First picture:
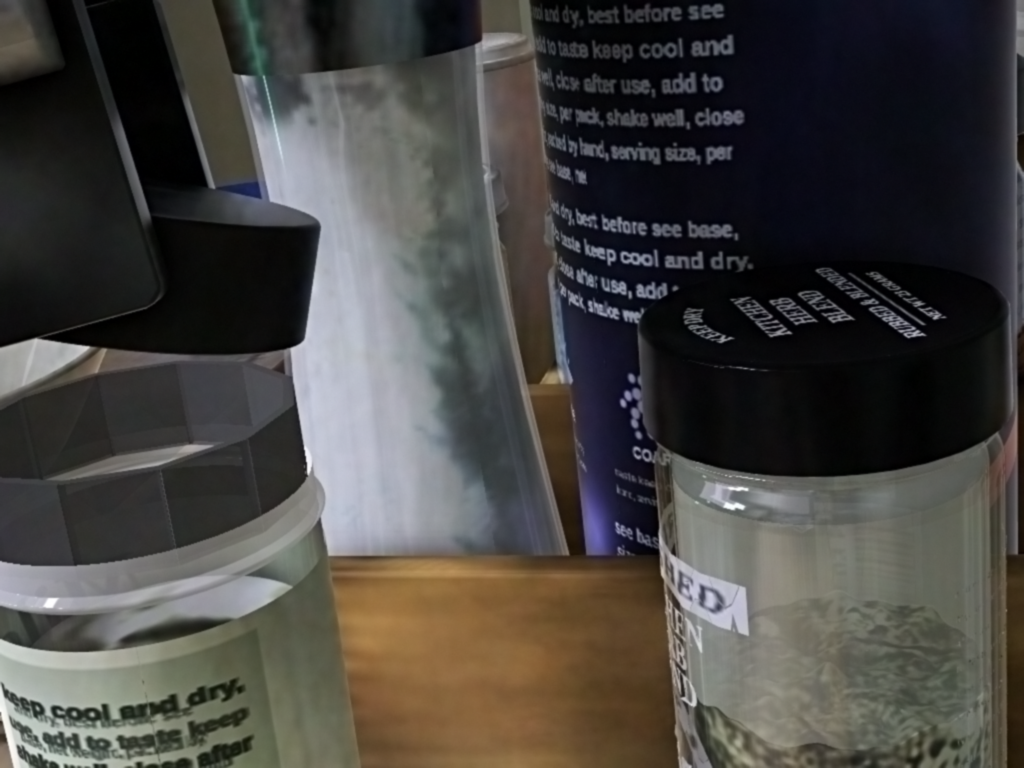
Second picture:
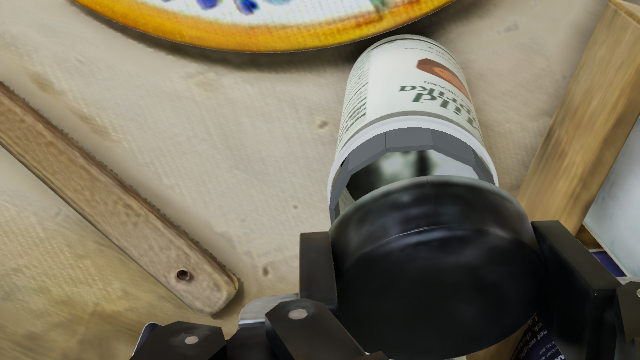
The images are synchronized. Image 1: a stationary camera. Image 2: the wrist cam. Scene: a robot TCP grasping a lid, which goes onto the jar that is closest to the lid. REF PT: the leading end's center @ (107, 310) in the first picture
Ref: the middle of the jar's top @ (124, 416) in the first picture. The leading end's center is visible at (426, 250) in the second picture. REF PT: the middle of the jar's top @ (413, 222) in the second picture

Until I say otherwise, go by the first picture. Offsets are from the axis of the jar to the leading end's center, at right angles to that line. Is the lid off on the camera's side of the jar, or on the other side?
the other side
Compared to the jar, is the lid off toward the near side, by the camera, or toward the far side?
Toward the far side, 2.4 mm.
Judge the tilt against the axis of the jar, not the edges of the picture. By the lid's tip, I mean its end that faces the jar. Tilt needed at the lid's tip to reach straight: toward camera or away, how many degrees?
Away, 3°
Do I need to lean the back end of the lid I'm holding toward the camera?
Yes.
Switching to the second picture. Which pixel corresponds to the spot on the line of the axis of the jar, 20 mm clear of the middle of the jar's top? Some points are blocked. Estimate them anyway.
(417, 264)
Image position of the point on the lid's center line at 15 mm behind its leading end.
(436, 299)
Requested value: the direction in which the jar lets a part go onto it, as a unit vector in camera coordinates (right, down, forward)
[0.08, -0.45, 0.89]
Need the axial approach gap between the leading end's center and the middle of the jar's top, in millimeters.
13.8 mm
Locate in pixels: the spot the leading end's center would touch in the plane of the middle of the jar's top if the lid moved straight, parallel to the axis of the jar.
(423, 222)
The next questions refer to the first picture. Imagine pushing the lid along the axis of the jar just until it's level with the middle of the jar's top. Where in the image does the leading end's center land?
(127, 410)
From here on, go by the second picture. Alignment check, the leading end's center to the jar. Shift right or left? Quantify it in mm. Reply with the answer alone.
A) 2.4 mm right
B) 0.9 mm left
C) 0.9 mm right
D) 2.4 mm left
D
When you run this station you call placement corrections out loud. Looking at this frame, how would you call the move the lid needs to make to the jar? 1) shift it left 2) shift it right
1
